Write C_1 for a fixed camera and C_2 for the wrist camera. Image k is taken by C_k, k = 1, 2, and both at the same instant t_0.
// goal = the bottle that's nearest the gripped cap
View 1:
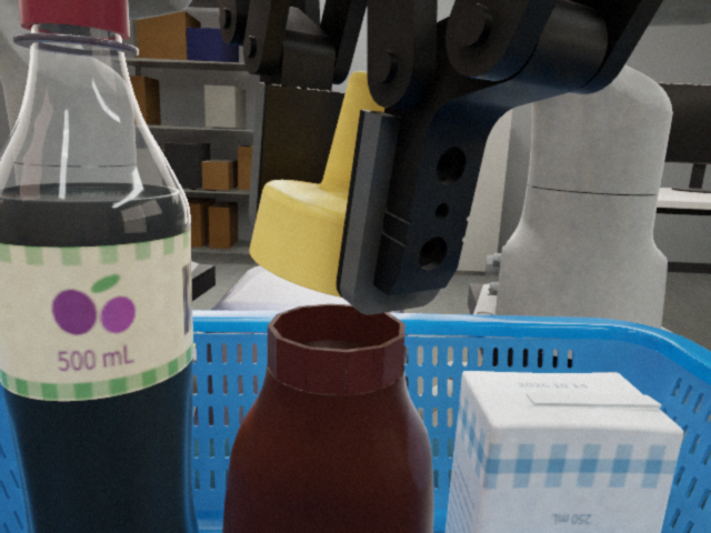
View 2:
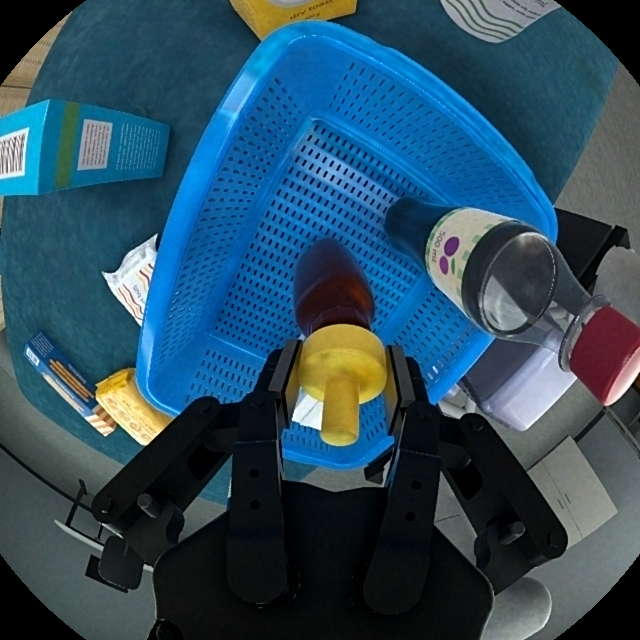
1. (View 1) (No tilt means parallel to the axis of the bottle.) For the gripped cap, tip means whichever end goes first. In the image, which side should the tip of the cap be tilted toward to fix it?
Right
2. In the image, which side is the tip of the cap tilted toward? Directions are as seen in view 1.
Left
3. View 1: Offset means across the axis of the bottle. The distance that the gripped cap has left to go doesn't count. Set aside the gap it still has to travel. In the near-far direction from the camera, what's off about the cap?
It's too near the camera.
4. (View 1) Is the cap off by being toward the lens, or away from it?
Toward the lens, 2 mm.
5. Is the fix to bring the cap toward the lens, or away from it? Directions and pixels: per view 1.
Away from the lens, 2 mm.
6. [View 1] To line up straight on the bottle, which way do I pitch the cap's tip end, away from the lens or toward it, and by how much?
Toward the lens, 2°
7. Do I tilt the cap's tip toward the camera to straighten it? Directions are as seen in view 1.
Yes.
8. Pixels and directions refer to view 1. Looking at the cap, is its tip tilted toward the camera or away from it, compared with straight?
away
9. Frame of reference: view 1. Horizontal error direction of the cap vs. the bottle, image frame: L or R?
L
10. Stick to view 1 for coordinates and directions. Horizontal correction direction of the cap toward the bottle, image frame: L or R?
R
